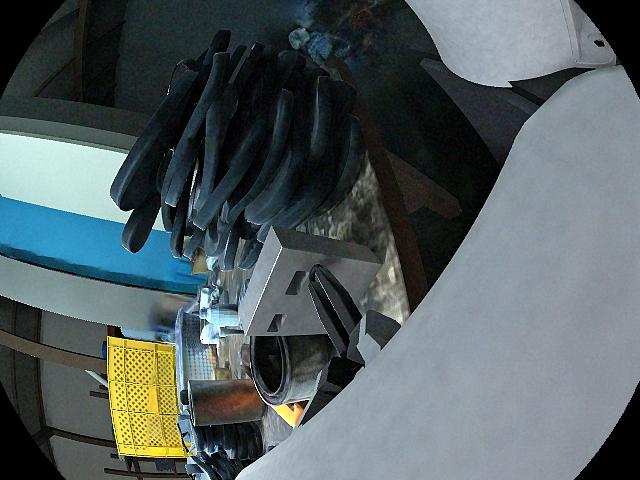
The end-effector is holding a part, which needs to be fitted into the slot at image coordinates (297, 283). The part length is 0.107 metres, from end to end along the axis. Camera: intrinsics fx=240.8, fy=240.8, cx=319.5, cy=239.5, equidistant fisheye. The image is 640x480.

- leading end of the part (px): [312, 268]
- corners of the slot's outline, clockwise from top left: [296, 270], [310, 272], [297, 295], [284, 294]
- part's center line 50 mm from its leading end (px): [346, 327]
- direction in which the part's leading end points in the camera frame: [-0.36, -0.51, 0.78]
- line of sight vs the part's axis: 43.2 degrees
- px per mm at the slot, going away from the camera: 1.0
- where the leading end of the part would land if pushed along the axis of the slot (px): [311, 267]
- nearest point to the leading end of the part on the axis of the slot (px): [297, 285]
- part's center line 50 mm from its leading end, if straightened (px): [349, 328]
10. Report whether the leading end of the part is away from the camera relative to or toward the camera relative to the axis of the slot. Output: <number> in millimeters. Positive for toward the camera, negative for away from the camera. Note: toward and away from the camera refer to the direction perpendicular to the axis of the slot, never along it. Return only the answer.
7
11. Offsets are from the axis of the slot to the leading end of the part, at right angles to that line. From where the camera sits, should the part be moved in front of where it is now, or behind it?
behind
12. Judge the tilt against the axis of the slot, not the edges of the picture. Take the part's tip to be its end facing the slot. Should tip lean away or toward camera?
toward
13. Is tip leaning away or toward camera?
away
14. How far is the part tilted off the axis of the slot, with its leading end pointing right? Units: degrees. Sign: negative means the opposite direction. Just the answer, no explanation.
1.7
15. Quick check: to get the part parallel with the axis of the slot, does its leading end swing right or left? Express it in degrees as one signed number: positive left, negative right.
1.7
